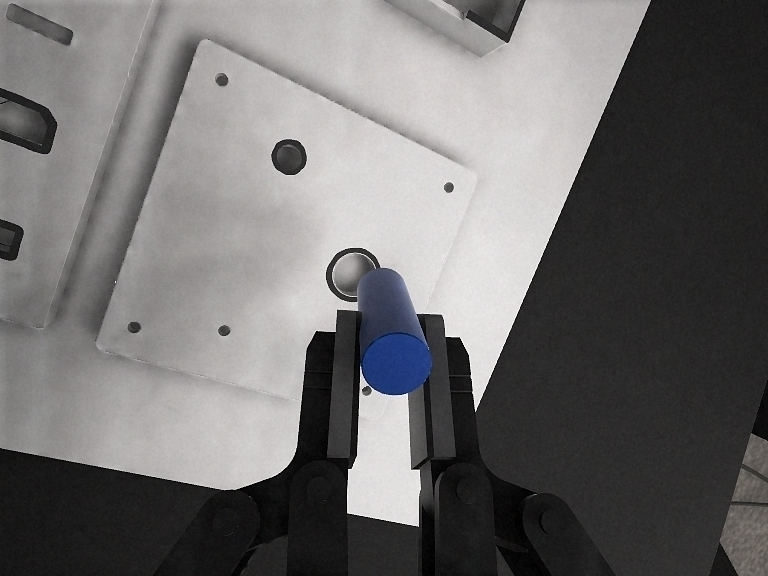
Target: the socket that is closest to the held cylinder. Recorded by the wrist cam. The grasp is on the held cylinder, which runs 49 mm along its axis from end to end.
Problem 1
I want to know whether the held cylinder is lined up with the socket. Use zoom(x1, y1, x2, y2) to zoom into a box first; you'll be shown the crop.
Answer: zoom(260, 230, 470, 440)
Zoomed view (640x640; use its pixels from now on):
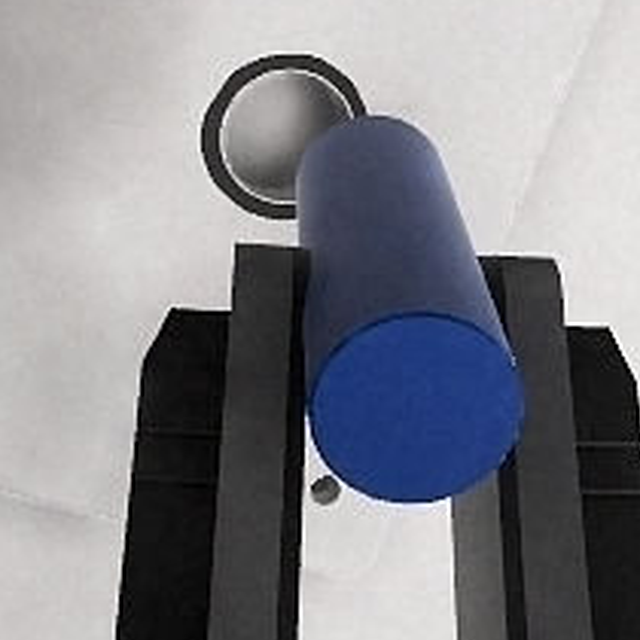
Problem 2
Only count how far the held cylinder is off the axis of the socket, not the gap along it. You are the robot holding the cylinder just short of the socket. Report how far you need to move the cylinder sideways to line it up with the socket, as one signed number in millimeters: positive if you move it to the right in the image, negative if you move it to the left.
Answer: -1.9 mm
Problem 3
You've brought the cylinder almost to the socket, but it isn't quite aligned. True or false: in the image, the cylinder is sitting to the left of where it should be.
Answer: False
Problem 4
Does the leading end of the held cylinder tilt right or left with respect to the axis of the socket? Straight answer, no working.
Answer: Right
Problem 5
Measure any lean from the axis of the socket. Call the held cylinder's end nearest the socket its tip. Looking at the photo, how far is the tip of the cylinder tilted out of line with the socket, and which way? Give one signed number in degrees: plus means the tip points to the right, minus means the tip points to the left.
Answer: 11°
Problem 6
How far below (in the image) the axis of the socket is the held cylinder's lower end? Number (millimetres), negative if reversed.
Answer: -0.1
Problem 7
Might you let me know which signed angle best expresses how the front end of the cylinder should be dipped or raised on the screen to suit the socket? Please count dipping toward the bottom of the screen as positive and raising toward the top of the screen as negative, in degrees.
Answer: +8°
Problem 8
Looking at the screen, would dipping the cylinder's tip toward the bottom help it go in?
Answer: Yes
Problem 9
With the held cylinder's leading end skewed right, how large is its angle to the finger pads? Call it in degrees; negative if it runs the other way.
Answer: 0
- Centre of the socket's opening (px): [288, 137]
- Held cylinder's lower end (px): [370, 185]
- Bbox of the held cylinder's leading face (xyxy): [295, 113, 445, 255]
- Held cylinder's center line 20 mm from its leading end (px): [385, 259]
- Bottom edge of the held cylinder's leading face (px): [370, 255]
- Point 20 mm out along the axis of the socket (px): [325, 166]
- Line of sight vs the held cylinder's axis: 20°
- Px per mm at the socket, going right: 7.7
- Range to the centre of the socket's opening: 18.2 cm
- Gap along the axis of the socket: 32.6 mm
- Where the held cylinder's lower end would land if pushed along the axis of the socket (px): [302, 135]
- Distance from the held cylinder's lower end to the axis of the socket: 1.9 mm
